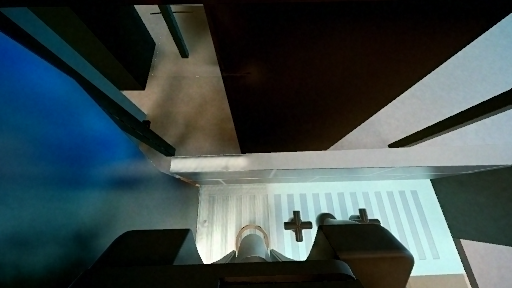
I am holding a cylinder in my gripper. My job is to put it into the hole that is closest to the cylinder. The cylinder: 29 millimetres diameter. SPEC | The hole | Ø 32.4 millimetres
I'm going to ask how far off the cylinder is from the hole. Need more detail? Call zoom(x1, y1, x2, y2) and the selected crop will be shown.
zoom(210, 188, 310, 288)
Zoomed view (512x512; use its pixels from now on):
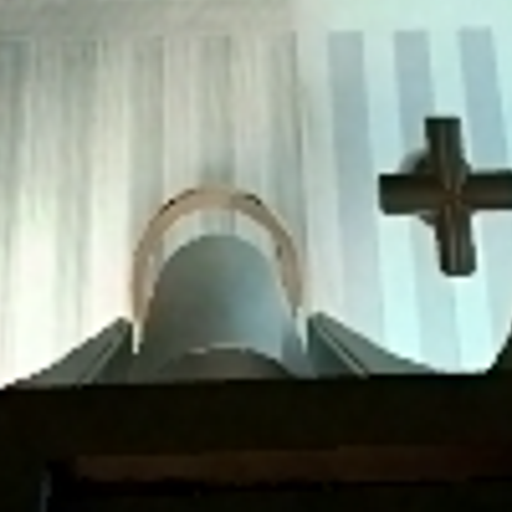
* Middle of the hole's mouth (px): (216, 284)
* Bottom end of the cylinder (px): (217, 308)
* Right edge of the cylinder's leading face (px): (284, 307)
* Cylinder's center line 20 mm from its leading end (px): (218, 333)
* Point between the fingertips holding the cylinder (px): (212, 339)
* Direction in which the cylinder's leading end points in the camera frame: [-0.03, 0.34, 0.94]
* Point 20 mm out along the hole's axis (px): (217, 303)
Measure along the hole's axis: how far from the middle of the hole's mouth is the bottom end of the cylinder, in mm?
Hard to tell when looking along the axis: probably 4 to 28 mm. A look from the side would settle it.
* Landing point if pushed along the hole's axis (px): (216, 292)
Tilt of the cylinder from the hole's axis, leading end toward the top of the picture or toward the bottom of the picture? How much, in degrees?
0.8° up
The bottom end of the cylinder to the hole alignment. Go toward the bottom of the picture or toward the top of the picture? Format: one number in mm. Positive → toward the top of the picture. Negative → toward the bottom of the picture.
2
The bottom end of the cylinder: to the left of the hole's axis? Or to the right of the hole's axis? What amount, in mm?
0 mm
